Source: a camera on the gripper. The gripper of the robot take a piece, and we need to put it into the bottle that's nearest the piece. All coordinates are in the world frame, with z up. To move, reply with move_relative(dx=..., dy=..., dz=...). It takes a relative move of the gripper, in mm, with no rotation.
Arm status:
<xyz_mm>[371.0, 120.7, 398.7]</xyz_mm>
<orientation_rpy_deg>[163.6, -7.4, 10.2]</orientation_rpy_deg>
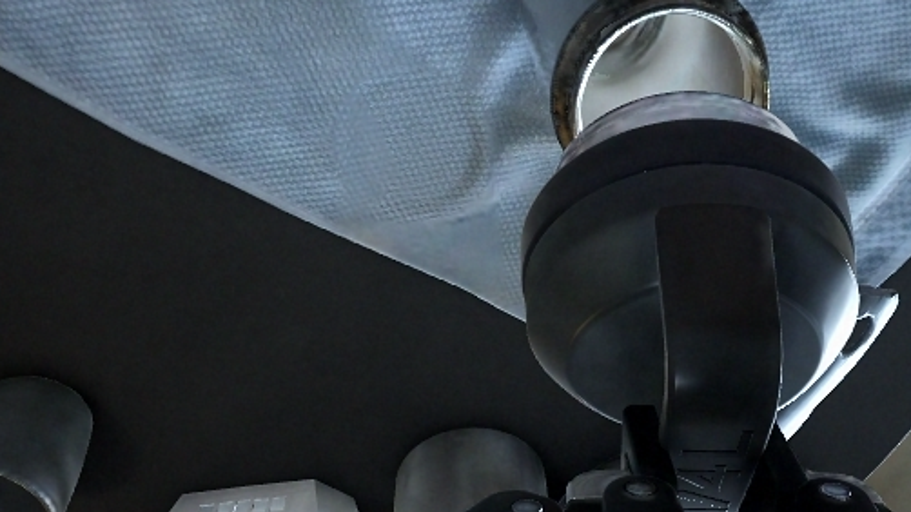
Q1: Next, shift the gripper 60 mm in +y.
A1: move_relative(dx=0.0, dy=60.0, dz=0.0)
